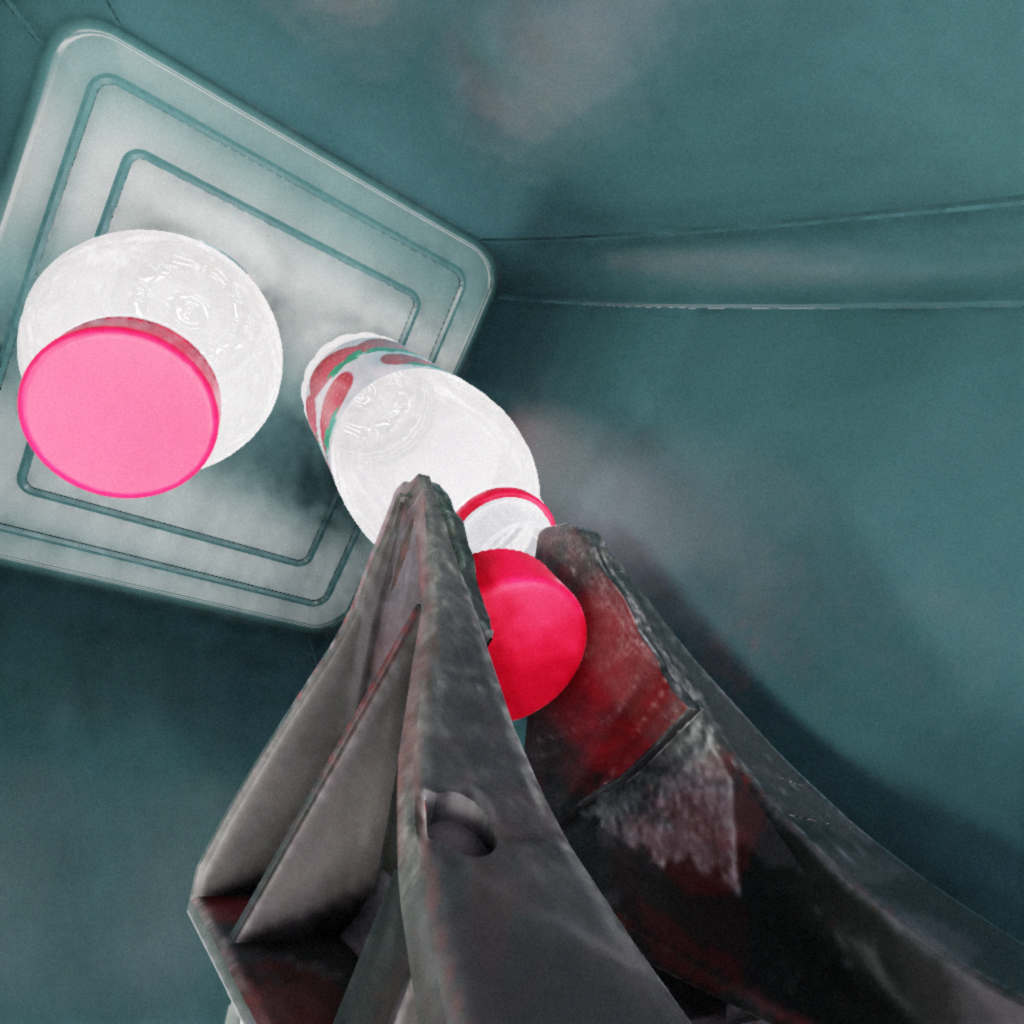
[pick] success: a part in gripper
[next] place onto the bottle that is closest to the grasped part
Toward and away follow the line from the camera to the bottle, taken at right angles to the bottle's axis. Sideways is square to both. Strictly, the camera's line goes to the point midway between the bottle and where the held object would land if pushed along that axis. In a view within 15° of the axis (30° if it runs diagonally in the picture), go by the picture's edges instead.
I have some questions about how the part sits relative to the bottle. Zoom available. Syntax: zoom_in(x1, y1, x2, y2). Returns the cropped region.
zoom_in(260, 410, 660, 810)
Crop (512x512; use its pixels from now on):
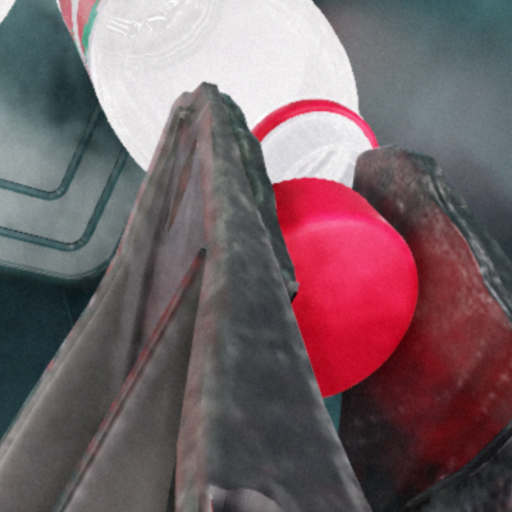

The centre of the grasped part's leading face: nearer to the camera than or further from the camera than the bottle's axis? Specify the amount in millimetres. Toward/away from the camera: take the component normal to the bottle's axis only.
Nearer, 11.7 mm

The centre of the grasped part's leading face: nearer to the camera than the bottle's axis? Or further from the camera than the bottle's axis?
Nearer

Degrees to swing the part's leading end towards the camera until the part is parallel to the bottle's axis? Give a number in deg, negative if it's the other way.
1

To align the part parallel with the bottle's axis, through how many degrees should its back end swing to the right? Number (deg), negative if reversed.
-1

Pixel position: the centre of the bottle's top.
[334, 202]

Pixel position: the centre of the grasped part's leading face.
[293, 269]

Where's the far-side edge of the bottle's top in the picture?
[366, 243]

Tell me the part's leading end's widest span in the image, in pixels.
203 px

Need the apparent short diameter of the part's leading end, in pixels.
164 px

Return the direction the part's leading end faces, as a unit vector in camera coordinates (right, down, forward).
[-0.38, -0.33, 0.86]

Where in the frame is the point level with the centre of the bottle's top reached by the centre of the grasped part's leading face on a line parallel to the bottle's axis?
[248, 204]
